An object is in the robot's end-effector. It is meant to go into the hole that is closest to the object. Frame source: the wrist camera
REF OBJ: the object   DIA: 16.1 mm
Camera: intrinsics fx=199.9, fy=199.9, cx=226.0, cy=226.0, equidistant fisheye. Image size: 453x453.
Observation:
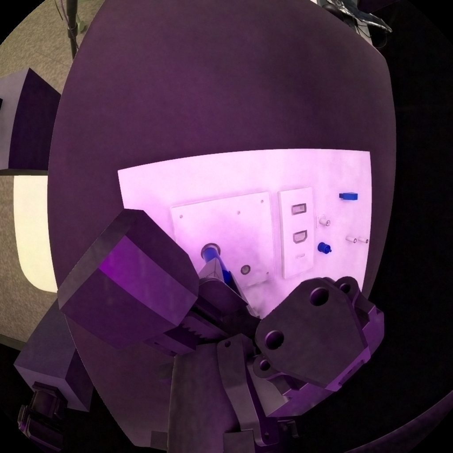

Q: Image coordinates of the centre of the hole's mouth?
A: (210, 252)

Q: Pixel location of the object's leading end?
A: (210, 254)

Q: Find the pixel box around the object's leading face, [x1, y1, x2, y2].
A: [202, 247, 217, 260]

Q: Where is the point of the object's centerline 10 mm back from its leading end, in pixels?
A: (212, 258)

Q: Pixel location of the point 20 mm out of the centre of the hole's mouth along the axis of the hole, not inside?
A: (215, 259)

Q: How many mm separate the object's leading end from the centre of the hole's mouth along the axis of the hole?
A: Unclear at this size: roughly 0 to 17 mm. A closer look would help.

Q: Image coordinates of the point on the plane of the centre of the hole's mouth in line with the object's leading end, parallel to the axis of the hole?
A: (209, 252)
